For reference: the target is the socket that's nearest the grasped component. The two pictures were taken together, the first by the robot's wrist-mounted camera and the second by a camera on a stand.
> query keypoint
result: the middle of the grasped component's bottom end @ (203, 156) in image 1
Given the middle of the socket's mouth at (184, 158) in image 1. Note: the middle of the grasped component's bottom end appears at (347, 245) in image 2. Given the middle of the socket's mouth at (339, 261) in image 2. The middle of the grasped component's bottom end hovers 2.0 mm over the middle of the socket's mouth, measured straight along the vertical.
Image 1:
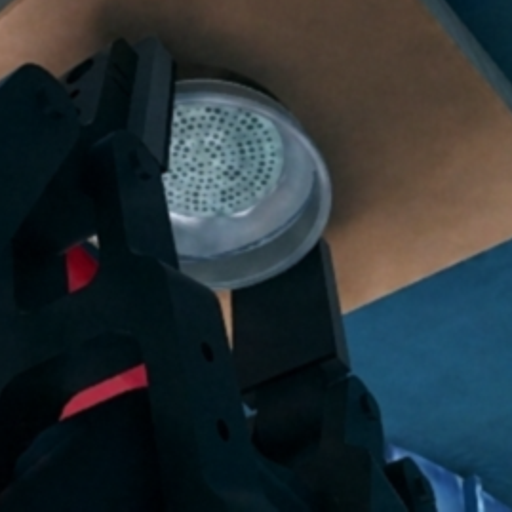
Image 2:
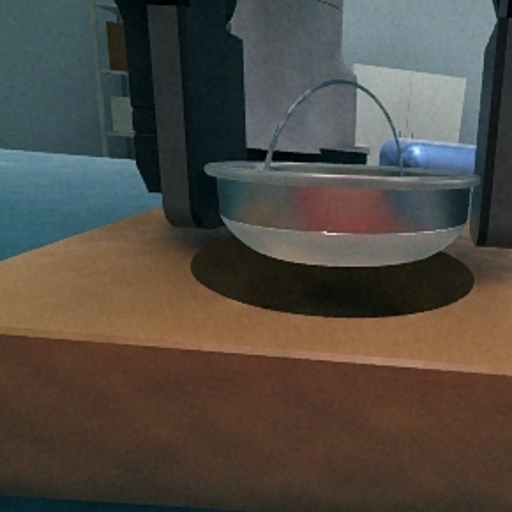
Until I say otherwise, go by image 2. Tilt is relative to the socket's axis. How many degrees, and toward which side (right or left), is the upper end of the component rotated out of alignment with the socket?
3° to the left
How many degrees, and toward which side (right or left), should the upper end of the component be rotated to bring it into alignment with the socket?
3° to the right
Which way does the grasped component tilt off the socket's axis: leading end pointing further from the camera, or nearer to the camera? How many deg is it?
Nearer, 4°
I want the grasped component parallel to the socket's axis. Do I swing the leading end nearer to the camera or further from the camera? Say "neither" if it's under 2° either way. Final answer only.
Further
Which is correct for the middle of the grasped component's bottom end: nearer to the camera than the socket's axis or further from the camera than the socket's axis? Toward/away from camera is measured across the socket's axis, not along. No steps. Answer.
Further
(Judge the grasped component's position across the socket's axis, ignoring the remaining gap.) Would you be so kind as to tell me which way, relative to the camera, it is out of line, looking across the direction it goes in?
Away from the camera
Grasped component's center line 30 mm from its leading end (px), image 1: (200, 254)
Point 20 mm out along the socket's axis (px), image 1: (180, 225)
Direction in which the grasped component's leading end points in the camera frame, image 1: [0.07, -0.55, 0.83]
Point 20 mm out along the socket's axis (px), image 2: (346, 156)
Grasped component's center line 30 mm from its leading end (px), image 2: (350, 88)
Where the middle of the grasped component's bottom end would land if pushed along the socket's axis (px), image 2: (346, 255)
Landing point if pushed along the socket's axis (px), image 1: (203, 150)
